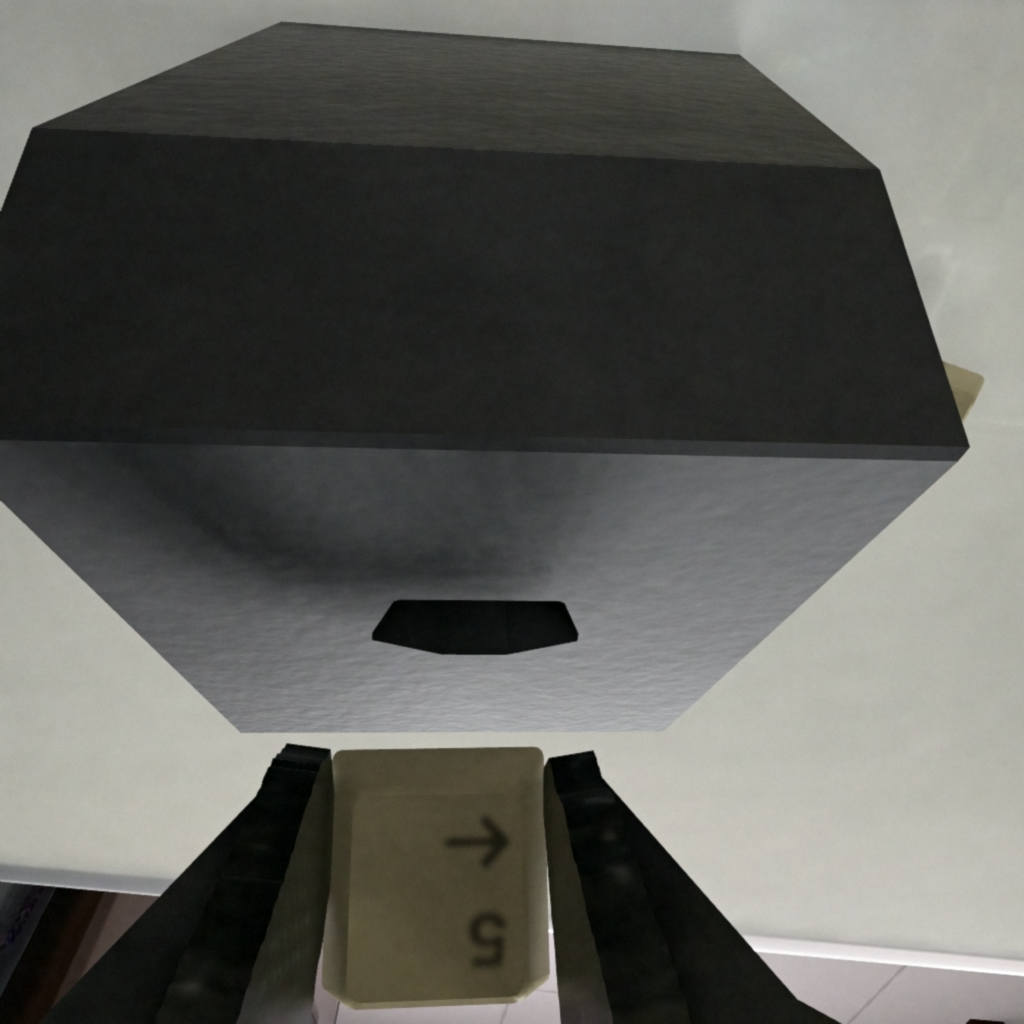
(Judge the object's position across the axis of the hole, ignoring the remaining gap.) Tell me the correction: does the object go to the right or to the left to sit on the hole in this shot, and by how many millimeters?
To the right, 3.0 millimeters
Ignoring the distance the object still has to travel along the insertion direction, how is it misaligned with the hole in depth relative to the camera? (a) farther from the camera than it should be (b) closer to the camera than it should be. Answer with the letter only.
b
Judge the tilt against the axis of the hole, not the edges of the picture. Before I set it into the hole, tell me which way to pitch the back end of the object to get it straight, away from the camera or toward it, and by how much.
Toward the camera by 9°
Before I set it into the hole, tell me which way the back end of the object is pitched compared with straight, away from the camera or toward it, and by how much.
Away from the camera by 9°
